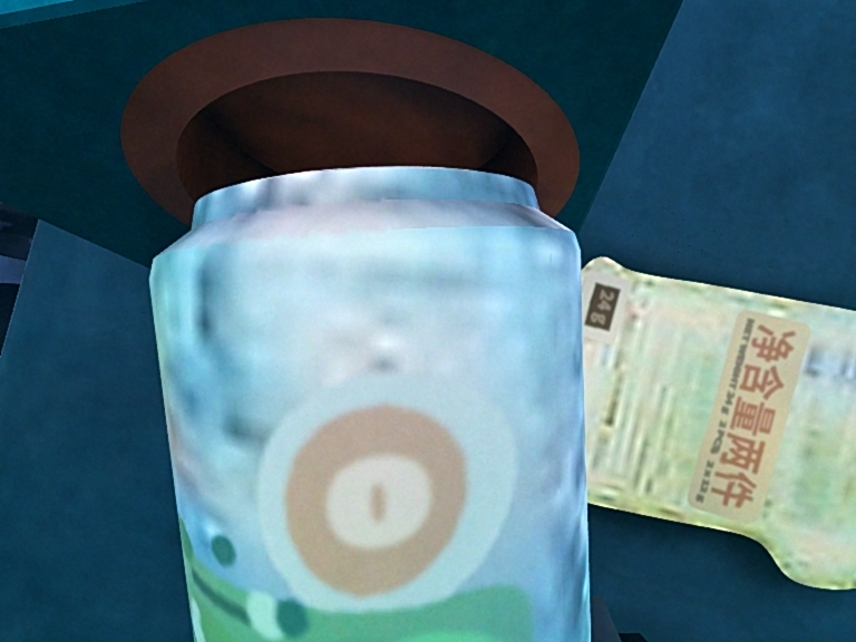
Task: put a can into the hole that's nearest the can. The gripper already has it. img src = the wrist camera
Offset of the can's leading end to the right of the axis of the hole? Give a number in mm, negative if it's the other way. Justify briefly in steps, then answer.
Leading end at [372, 205], hole at [367, 204]
Gap along the axis ≈ 9.1 mm
Pushed straight in, it lands at [373, 148]
Its miss has a component of 5.2 px to the right
Scale that way ≈ 6.15 px/mm
Offset = 5.2 / 6.15 = 0.8 mm
Final answer: 0.8
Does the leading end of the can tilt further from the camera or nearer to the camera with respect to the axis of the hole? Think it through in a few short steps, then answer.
If it were straight, the can would be seen about 61° from end-on
It's seen about 80° from end-on
Its back end leans 80 - 61 = 19° further from the camera, so its leading end points nearer to the camera
Final answer: Nearer
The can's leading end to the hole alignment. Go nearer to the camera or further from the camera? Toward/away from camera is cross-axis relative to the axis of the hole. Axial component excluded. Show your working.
Leading end at [372, 205], hole at [367, 204]
Gap along the axis ≈ 9.1 mm
Pushed straight in, it lands at [373, 148]
Its miss has a component of 55.9 px nearer to the camera
Scale that way ≈ 3.42 px/mm
Offset = 55.9 / 3.42 = 16.3 mm
Final answer: Further
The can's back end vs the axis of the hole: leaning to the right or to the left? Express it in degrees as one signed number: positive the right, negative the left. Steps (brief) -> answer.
Leading end at [372, 205]
50 mm back along its center line: [397, 539]
If it were straight, that would be at [371, 607]
The difference has a component of 30.7 px to the right
At about 7.6 px/mm, that's 30.7 / 7.6 = 4.0 mm
Its back end leans asin(4.0 / 50) = 5° that way, so its leading end points to the left
Final answer: 5
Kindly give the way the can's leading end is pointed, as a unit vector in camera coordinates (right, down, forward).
[-0.06, -0.99, -0.10]
